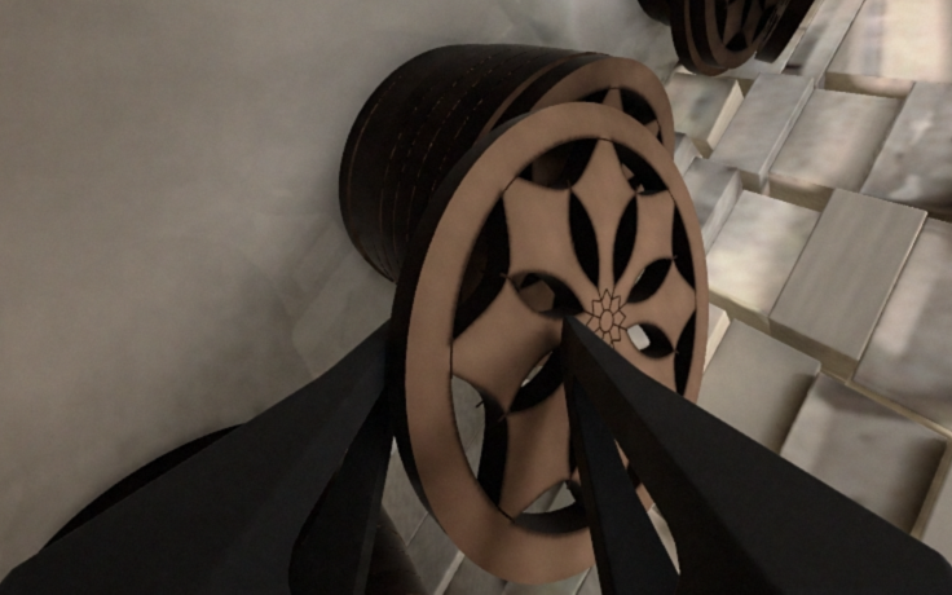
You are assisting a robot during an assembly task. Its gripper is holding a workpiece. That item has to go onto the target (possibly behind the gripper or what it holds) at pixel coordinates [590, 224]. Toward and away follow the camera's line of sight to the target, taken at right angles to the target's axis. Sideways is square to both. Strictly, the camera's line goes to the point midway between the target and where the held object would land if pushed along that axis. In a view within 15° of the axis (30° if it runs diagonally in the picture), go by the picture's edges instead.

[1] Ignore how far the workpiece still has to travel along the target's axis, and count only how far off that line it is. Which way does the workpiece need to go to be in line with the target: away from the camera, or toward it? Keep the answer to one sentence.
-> It needs to go away from the camera.
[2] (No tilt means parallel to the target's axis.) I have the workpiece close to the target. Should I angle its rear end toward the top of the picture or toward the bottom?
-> Bottom
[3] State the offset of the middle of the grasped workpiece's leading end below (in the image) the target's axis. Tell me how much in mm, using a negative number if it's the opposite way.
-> 30.7
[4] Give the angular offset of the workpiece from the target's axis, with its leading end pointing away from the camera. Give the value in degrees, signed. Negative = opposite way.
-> 13
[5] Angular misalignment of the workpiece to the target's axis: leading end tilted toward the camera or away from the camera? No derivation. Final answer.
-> Away
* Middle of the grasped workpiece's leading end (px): x=581, y=314
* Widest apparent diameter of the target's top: 333 px
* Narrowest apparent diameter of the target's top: 176 px
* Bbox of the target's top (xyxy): [461, 57, 675, 369]
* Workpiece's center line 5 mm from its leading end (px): x=594, y=317
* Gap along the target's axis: 27.0 mm
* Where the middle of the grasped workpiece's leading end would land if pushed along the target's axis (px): x=523, y=276
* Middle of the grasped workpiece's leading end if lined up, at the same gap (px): x=649, y=251
